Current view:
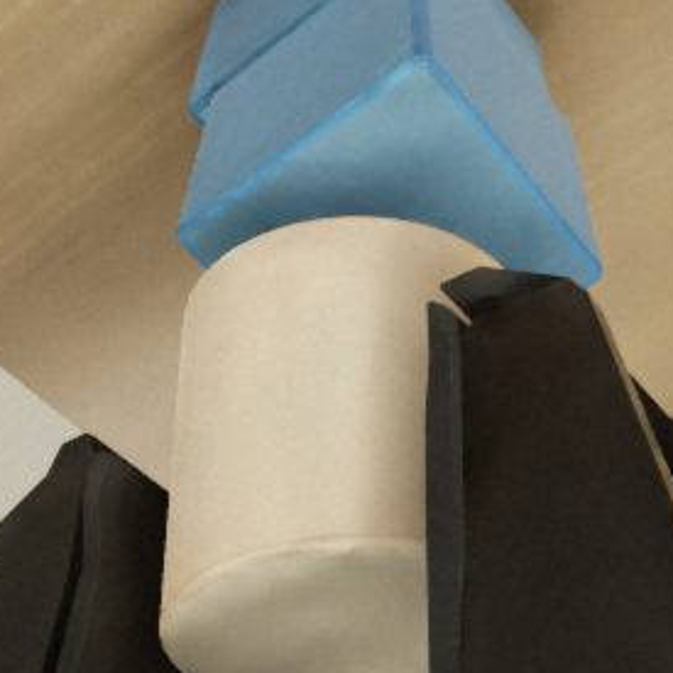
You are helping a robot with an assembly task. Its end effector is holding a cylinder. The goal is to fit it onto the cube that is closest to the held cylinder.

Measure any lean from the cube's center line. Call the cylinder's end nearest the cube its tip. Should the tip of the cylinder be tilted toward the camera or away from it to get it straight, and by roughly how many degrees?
Away from the camera, 14°

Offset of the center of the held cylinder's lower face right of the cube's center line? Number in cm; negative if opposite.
-0.30

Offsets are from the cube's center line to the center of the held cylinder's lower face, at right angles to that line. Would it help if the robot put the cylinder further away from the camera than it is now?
No
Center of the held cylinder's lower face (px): x=355, y=329
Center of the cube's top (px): x=391, y=257
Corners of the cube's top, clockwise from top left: x=164, y=236, x=425, y=50, x=613, y=278, x=363, y=426
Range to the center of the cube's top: 11.5 cm
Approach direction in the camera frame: [0.02, -0.60, 0.80]
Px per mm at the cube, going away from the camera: 9.3
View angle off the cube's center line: 34°
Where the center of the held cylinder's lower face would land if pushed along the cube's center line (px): x=357, y=279
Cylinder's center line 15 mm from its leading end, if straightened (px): x=350, y=447
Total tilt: 14°
